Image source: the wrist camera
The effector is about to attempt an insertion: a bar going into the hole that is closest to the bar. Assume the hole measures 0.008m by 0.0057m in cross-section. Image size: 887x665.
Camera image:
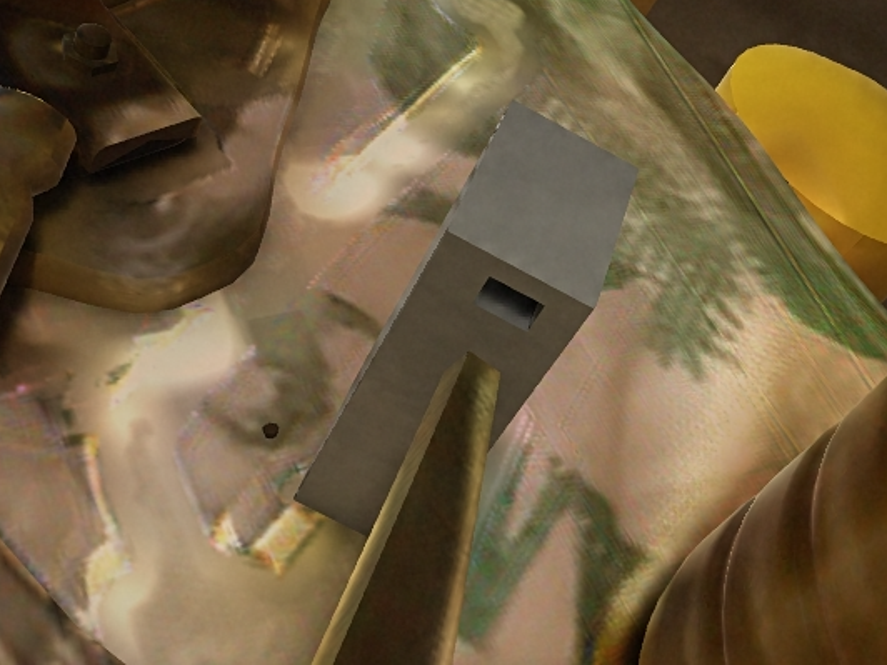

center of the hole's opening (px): (508, 304)
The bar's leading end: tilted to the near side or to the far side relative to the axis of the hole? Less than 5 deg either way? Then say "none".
far side
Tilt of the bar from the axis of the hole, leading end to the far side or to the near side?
far side
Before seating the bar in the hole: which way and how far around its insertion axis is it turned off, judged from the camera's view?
clockwise 15°
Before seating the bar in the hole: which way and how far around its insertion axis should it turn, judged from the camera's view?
counterclockwise 15°
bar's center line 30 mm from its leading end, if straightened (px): (382, 591)
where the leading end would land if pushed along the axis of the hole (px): (507, 286)
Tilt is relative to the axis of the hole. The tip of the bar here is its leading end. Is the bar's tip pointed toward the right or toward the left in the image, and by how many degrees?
Toward the left, 4°
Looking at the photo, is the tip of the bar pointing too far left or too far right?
It's pointing too far left.
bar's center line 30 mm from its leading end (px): (414, 570)
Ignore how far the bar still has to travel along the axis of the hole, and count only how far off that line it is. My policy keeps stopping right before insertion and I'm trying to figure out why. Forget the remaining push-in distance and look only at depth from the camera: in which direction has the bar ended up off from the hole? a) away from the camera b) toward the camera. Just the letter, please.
b
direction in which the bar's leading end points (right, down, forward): [0.11, -0.49, 0.87]
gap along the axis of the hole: 15.2 mm
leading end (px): (472, 371)
